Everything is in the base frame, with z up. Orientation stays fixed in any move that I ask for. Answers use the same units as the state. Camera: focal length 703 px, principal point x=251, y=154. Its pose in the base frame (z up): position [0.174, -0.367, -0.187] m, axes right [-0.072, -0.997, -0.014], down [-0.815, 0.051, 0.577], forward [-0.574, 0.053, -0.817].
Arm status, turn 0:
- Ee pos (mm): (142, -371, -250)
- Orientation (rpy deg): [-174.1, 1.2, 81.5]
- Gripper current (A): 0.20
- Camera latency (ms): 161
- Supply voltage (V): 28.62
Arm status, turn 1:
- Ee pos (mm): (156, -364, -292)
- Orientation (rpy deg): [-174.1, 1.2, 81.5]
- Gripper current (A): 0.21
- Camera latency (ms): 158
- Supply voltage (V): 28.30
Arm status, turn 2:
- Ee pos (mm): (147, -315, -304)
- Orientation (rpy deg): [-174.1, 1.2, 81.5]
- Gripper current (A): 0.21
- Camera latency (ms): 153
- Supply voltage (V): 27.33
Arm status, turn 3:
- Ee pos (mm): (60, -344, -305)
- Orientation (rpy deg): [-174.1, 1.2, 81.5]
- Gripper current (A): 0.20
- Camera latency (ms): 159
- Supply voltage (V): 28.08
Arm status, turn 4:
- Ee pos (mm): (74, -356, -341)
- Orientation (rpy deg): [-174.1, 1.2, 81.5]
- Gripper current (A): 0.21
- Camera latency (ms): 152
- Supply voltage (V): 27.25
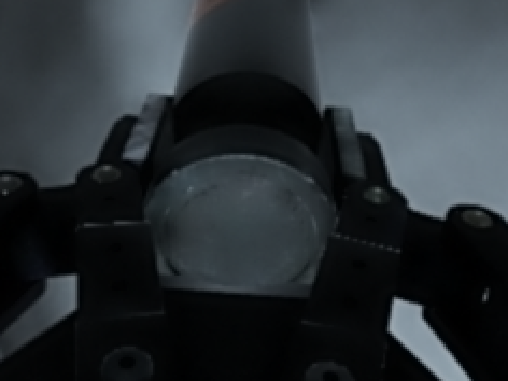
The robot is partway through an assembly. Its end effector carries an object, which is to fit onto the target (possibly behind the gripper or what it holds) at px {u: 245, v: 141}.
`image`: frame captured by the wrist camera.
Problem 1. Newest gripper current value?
0.21 A
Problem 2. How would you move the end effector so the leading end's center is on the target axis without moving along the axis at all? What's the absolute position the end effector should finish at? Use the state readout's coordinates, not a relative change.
(72, -356, -341)
